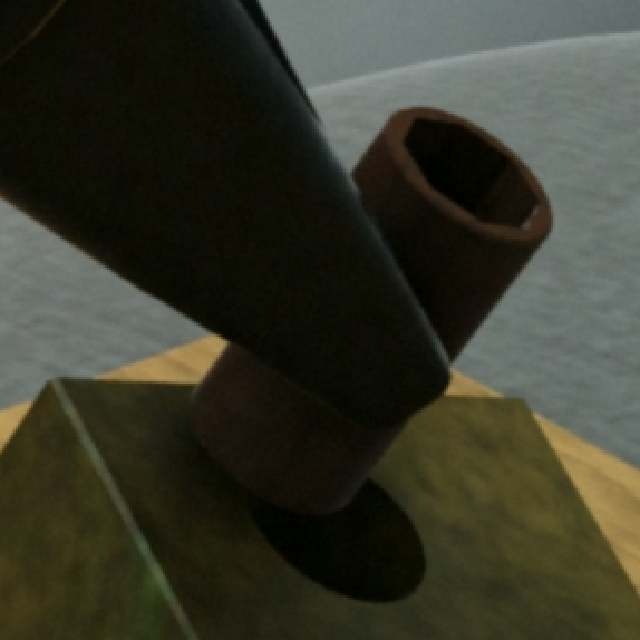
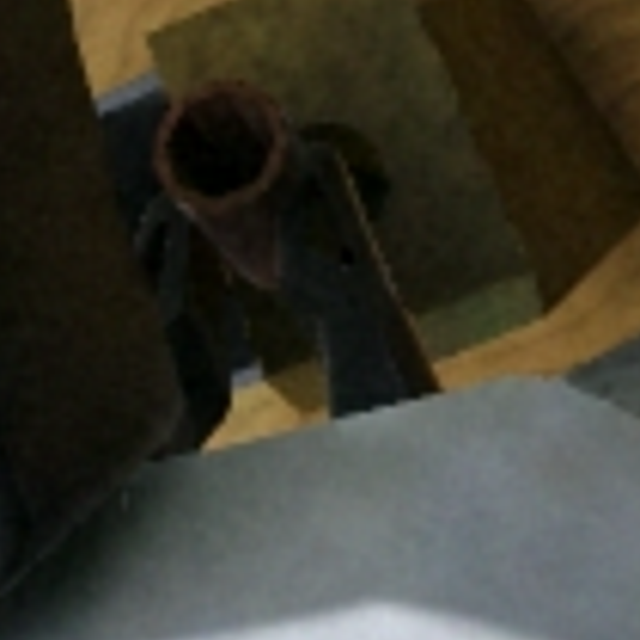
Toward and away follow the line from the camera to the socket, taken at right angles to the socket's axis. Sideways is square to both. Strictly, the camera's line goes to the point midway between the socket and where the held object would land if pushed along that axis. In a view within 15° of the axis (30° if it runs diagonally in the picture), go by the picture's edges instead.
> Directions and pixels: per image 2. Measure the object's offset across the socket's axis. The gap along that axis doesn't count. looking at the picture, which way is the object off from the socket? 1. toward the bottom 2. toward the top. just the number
1
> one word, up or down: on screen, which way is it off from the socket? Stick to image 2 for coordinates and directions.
down
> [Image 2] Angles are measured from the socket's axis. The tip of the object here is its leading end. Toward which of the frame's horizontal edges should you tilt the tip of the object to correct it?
Toward the top edge
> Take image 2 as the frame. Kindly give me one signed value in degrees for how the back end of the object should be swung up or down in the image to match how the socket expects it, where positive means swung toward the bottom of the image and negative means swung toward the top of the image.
+2°
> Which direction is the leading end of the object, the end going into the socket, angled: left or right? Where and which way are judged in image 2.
right
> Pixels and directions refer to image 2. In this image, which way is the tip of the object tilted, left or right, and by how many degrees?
Right, 3 degrees
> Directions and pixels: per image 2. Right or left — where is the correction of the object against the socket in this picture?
Right
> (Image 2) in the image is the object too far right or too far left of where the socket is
too far left
